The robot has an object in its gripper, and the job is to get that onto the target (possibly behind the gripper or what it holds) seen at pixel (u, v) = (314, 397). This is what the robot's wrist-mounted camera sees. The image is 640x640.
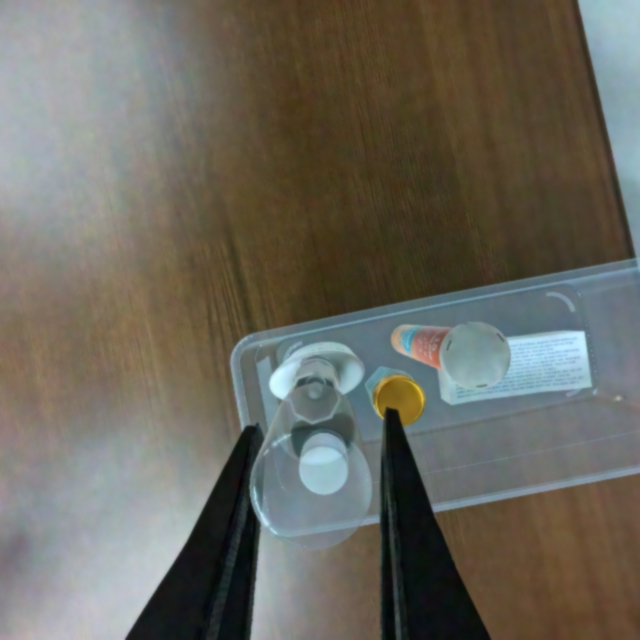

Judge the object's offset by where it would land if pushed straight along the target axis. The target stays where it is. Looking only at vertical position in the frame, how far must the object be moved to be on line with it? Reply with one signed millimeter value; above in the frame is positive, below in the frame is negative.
+2.9 mm

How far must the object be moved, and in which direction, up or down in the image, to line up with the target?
2.9 mm up

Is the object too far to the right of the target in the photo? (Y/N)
Y
